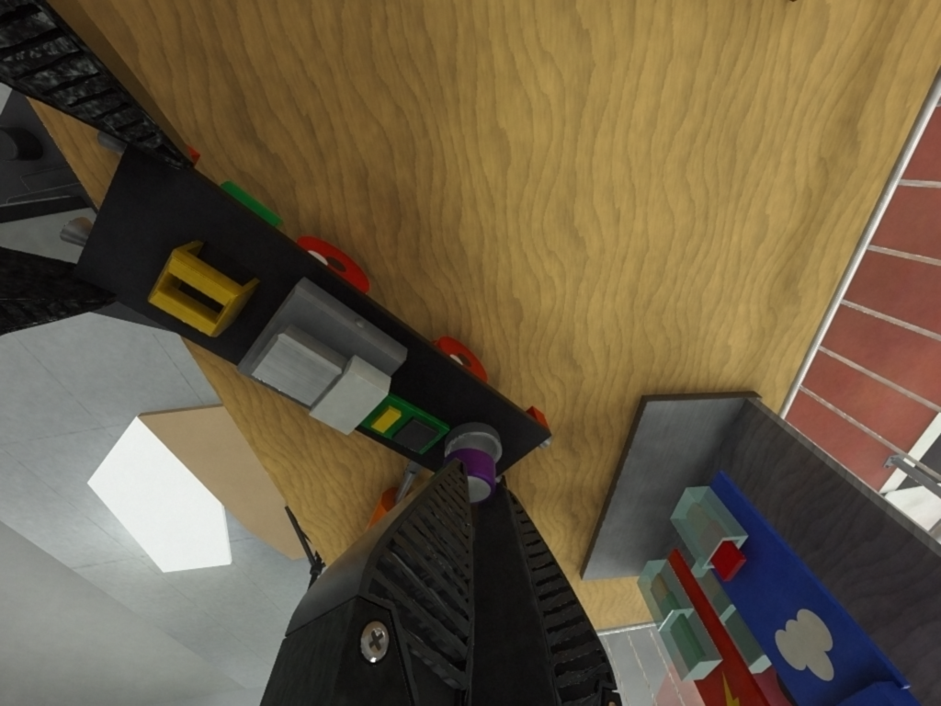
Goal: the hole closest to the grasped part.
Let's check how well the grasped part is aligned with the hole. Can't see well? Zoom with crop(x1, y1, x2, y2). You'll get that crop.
crop(360, 360, 520, 520)
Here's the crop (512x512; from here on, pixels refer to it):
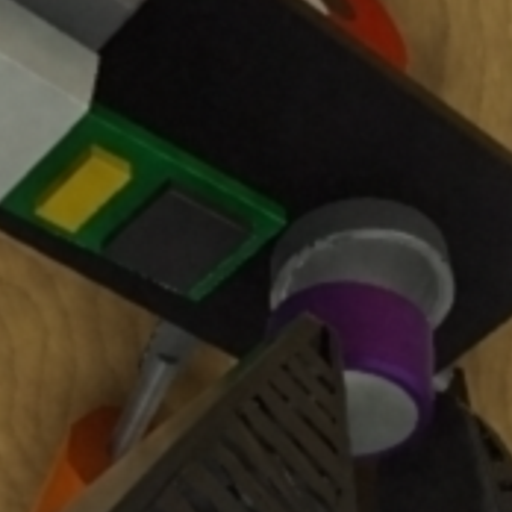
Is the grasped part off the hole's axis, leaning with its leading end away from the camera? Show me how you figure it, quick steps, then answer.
If it were straight, the grasped part would be seen about 49° from end-on
It's seen about 53° from end-on
Its rear end leans 53 - 49 = 4° away from the camera, so its leading end points towards the camera
Answer: no
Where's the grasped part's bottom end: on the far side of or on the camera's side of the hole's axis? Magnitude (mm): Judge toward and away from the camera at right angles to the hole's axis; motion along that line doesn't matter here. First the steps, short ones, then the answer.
Leading end at [349, 331], hole at [363, 297]
Gap along the axis ≈ 14.8 mm
Pushed straight in, it lands at [339, 233]
Its miss has a component of 66.6 px towards the camera
Scale that way ≈ 5.83 px/mm
Offset = 66.6 / 5.83 = 11.4 mm
Answer: camera's side, 11.4 mm
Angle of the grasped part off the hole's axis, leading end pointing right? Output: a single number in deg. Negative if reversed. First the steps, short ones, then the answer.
Leading end at [349, 331]
10 mm back along its center line: [344, 414]
If it were straight, that would be at [357, 409]
The difference has a component of 13.5 px left
At about 9.9 px/mm, that's 13.5 / 9.9 = 1.4 mm
Its rear end leans asin(1.4 / 10) = 8° that way, so its leading end points right
Answer: +8
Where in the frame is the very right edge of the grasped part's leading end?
[432, 330]
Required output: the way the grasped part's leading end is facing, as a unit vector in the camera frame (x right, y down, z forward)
[0.04, -0.58, 0.81]
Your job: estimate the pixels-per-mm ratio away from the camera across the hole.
5.6
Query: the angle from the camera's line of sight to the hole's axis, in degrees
48°
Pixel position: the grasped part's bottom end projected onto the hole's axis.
[375, 396]
